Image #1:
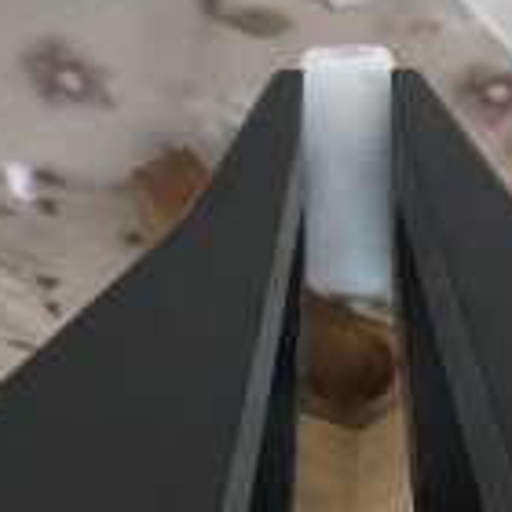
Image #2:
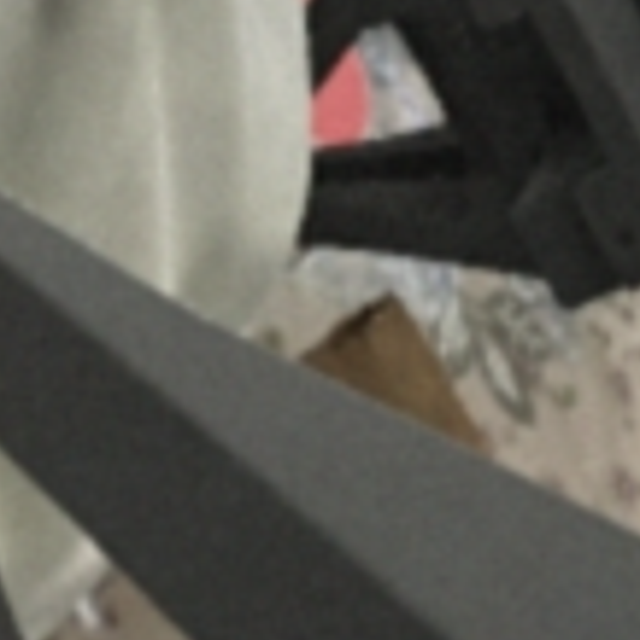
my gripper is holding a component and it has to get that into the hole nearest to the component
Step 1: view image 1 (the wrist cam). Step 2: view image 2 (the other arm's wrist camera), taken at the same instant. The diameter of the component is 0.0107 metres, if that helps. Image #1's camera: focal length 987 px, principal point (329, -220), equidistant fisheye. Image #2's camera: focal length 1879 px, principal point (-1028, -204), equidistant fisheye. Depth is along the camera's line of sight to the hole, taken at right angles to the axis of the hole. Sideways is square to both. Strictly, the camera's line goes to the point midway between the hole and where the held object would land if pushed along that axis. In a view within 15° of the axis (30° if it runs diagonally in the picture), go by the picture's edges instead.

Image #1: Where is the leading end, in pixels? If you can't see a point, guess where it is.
(348, 284)

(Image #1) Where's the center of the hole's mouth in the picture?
(348, 366)

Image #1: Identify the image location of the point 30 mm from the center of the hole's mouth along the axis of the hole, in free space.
(353, 210)

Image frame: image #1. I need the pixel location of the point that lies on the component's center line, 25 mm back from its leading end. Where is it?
(346, 80)

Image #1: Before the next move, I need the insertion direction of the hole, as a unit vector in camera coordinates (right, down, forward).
[0.00, 0.93, 0.36]

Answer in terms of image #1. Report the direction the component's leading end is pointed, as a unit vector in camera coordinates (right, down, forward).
[0.01, 1.00, -0.09]

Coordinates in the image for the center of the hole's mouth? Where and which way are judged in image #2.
(355, 323)

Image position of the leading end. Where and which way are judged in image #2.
(308, 251)

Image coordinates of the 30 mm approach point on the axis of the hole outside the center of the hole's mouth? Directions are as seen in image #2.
(273, 191)

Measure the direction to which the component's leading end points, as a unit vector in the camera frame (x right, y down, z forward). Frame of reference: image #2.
[0.55, 0.45, -0.71]

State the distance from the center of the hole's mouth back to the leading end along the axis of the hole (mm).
16.8 mm

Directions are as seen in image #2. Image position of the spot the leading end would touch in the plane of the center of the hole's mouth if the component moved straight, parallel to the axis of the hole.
(354, 325)

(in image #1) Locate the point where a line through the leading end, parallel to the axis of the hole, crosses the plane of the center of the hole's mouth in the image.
(346, 364)

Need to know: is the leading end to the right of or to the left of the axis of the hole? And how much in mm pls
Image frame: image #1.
left, 0.3 mm

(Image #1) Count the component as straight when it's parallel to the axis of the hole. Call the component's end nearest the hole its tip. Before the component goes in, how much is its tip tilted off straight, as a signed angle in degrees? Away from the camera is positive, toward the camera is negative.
-27°

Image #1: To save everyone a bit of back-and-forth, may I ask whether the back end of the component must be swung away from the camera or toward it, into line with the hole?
Toward

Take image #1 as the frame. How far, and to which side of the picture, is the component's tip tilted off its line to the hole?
2° to the right

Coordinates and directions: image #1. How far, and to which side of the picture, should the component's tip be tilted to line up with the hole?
2° to the left
